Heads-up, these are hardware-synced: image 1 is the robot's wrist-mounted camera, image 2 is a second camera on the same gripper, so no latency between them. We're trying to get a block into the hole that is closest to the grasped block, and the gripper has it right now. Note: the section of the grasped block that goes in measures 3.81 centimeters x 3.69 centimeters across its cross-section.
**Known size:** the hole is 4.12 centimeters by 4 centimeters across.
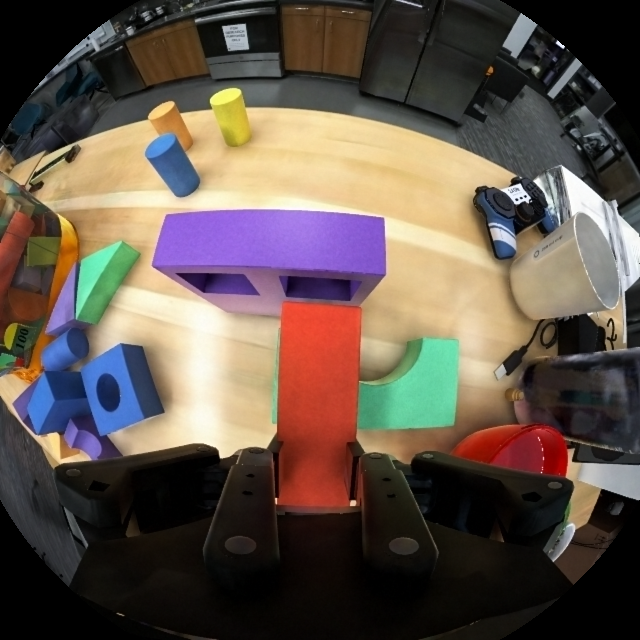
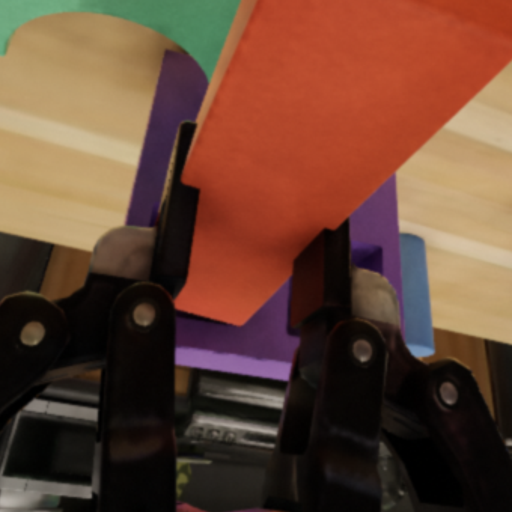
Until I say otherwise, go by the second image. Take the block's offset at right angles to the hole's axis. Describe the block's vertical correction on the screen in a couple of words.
Move it up

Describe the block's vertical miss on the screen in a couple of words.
Too far down

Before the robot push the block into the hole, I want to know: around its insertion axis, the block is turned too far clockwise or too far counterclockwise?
Too far clockwise

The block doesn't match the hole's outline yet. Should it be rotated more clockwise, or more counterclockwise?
It should be rotated more counterclockwise.

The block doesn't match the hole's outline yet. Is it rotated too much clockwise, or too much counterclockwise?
It's rotated too much clockwise.

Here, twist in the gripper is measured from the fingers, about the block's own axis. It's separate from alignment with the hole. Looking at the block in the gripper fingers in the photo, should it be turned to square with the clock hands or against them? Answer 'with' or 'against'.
against
